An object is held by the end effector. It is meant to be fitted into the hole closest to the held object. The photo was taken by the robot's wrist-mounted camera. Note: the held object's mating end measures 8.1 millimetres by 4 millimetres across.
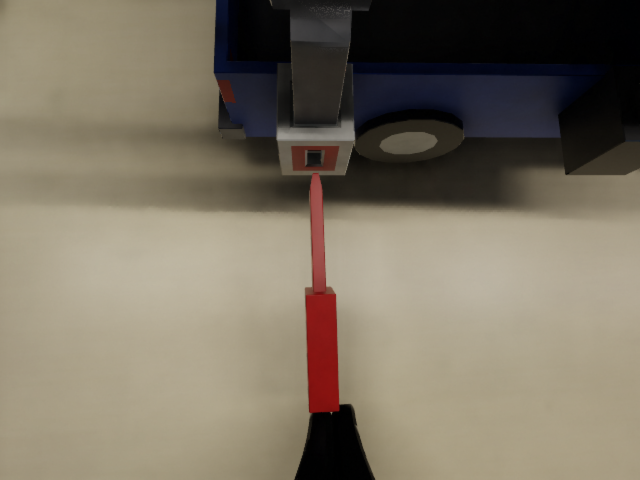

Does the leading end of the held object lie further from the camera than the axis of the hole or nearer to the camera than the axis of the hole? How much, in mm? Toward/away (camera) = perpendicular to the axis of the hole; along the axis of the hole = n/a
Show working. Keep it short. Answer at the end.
Leading end at (315, 174), hole at (314, 158)
Gap along the axis ≈ 3.1 mm
Pushed straight in, it lands at (315, 164)
Its miss has a component of 6.0 px further from the camera
Scale that way ≈ 1.09 px/mm
Offset = 6.0 / 1.09 = 5.5 mm
So: Further, 5.5 mm
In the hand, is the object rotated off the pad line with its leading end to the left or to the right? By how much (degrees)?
Right, 1 deg
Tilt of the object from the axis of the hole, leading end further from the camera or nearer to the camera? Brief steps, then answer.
If it were straight, the object would be seen about 71° from end-on
It's seen about 83° from end-on
Its rear end leans 83 - 71 = 12° further from the camera, so its leading end points nearer to the camera
So: Nearer
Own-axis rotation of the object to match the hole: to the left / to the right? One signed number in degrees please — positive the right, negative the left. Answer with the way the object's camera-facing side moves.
0
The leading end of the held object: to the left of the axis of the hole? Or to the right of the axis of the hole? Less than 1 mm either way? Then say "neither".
neither
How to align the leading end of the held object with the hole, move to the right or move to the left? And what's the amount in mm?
Left, 0.2 mm
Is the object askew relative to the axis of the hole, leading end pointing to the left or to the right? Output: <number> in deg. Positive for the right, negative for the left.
-1
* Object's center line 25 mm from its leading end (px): (317, 251)
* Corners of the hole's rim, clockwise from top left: (306, 150), (323, 150), (321, 166), (306, 165)
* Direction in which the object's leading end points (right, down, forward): [-0.03, -1.00, -0.02]
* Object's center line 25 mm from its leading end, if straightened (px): (315, 250)
